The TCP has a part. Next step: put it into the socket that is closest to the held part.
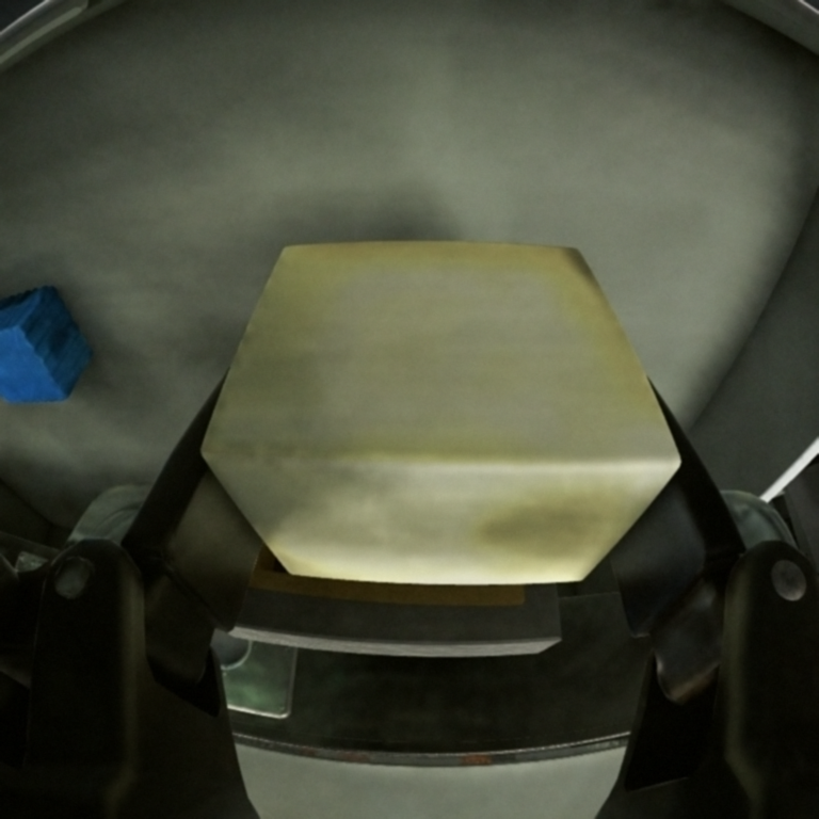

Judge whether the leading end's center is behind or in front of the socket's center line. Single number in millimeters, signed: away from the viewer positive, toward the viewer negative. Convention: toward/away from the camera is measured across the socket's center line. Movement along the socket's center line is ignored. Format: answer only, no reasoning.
-9.4
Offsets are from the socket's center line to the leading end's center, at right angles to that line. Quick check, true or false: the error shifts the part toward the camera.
True
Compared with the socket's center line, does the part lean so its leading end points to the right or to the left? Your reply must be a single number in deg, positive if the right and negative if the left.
1
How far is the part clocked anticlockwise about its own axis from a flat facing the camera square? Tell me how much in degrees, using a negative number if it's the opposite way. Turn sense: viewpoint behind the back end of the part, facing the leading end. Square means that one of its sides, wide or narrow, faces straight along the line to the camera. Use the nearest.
3
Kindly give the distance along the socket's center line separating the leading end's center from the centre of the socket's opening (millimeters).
21.6 mm
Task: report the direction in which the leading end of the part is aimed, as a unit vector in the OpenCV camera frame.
[0.02, 0.64, 0.77]
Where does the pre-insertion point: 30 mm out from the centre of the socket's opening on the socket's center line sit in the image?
(370, 414)
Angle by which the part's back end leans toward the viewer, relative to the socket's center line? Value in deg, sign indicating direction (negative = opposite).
1
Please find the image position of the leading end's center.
(434, 475)
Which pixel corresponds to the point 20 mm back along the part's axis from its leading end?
(437, 411)
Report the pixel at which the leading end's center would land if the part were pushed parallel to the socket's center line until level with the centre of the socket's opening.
(431, 522)
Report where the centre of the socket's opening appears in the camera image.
(380, 491)
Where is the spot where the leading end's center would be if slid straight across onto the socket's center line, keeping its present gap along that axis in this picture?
(373, 440)
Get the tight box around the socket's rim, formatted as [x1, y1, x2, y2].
[254, 414, 499, 585]
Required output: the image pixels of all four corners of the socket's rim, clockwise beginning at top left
(292, 414), (486, 418), (499, 585), (254, 572)
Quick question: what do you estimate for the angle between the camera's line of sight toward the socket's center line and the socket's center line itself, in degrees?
30°
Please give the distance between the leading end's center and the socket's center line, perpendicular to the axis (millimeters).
15.3 mm
